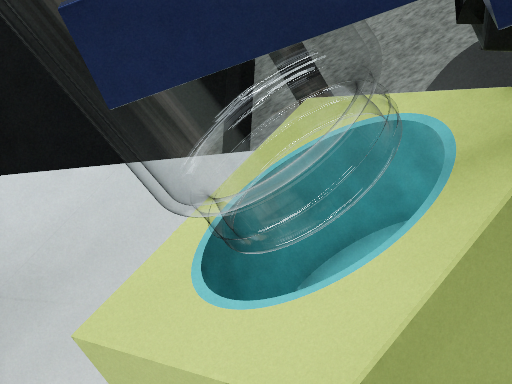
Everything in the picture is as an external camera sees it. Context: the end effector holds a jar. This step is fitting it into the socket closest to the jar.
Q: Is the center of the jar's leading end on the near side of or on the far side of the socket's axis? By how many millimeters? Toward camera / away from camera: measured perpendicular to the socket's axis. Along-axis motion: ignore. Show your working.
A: Bottom at [312, 180], socket at [318, 204]
Gap along the axis ≈ 2.8 mm
Pushed straight in, it lands at [317, 187]
Its miss has a component of 15.2 px to the far side
Scale that way ≈ 1.55 px/mm
Offset = 15.2 / 1.55 = 9.8 mm
Answer: far side, 9.8 mm
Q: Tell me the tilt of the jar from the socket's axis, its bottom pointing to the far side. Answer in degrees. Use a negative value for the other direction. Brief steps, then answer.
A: If it were straight, the jar would be seen about 65° from end-on
It's seen about 66° from end-on
Its tail end leans 66 - 65 = 1° to the far side, so its bottom points to the near side
Answer: -1
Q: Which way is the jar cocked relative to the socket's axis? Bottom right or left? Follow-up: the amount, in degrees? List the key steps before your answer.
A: Bottom at [312, 180]
30 mm back along its center line: [251, 100]
If it were straight, that would be at [259, 95]
The difference has a component of 9.4 px left
At about 3.66 px/mm, that's 9.4 / 3.66 = 2.6 mm
Its tail end leans asin(2.6 / 30) = 5° that way, so its bottom points right
Answer: right, 5°
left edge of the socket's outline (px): [202, 277]
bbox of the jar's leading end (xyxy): [225, 109, 404, 256]
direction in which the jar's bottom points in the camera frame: [0.58, 0.72, 0.38]
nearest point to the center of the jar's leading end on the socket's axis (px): [313, 197]
